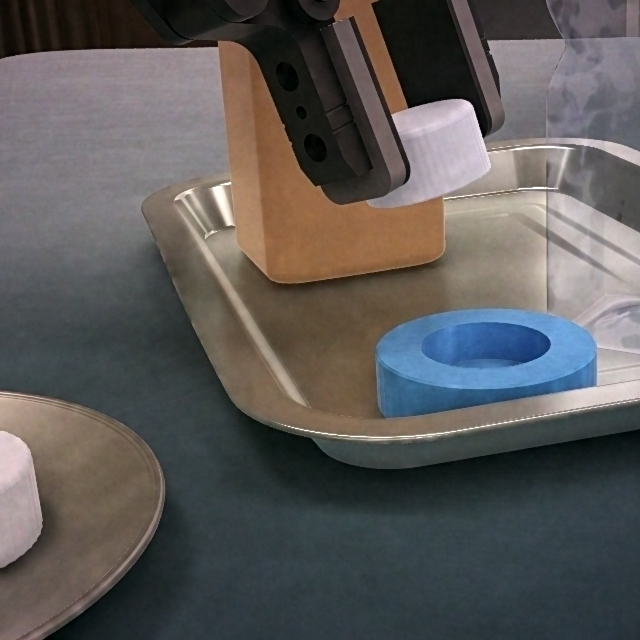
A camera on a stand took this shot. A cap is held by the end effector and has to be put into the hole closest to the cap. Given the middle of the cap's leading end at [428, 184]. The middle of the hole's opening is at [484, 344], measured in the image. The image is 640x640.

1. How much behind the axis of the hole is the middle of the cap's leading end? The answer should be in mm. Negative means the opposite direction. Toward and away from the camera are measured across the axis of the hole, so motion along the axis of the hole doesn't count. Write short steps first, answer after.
Leading end at [428, 184], hole at [484, 344]
Gap along the axis ≈ 37.7 mm
Pushed straight in, it lands at [434, 339]
Its miss has a component of 6.3 px away from the viewer
Scale that way ≈ 1.5 px/mm
Offset = 6.3 / 1.5 = 4.2 mm
So: 4.2

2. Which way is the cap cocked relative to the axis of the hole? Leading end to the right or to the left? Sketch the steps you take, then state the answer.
Leading end at [428, 184]
10 mm back along its center line: [416, 143]
If it were straight, that would be at [427, 141]
The difference has a component of 10.8 px to the left
At about 4.44 px/mm, that's 10.8 / 4.44 = 2.4 mm
Its top leans asin(2.4 / 10) = 14° that way, so its leading end points to the right
So: Right

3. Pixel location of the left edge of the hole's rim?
[419, 346]

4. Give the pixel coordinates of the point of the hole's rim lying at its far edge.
[483, 322]

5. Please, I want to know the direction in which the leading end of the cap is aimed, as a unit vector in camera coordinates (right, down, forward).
[0.30, 0.91, 0.29]

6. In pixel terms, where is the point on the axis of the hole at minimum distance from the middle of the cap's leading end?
[481, 187]
